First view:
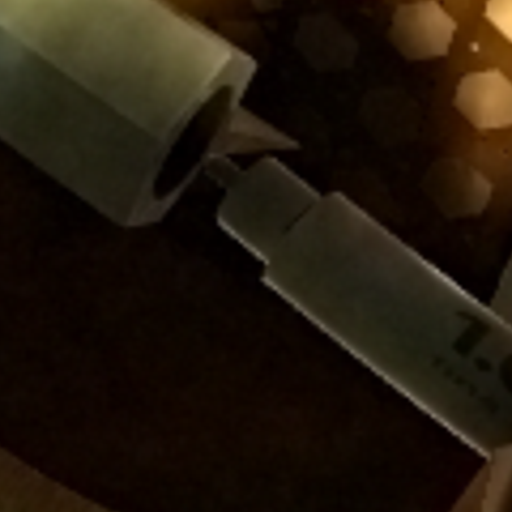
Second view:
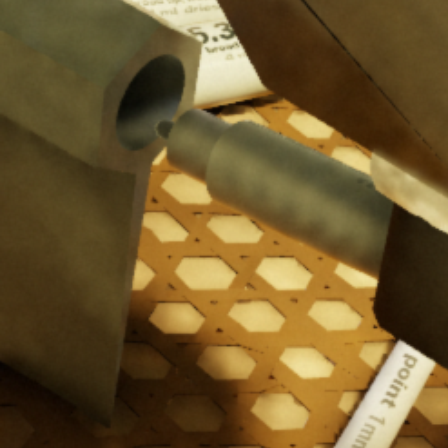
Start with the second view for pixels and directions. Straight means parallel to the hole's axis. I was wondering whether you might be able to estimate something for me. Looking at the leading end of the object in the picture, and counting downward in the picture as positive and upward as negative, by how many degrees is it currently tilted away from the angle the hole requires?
+3.4°

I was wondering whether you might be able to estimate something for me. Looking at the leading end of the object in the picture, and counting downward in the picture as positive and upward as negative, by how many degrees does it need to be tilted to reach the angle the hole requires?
-3.4°

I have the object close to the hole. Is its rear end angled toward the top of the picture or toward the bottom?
Top

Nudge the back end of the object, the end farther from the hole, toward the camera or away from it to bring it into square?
Away from it

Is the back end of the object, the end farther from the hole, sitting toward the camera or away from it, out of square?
Toward the camera

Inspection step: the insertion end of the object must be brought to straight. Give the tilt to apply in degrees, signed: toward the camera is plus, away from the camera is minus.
9.5°

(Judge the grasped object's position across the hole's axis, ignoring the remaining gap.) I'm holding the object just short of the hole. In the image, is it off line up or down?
down

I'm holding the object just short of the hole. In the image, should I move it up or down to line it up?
up

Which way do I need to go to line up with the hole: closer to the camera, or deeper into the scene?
Closer to the camera.

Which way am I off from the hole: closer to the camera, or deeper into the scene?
Deeper into the scene.

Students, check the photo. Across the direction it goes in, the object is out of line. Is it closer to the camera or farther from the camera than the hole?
Farther
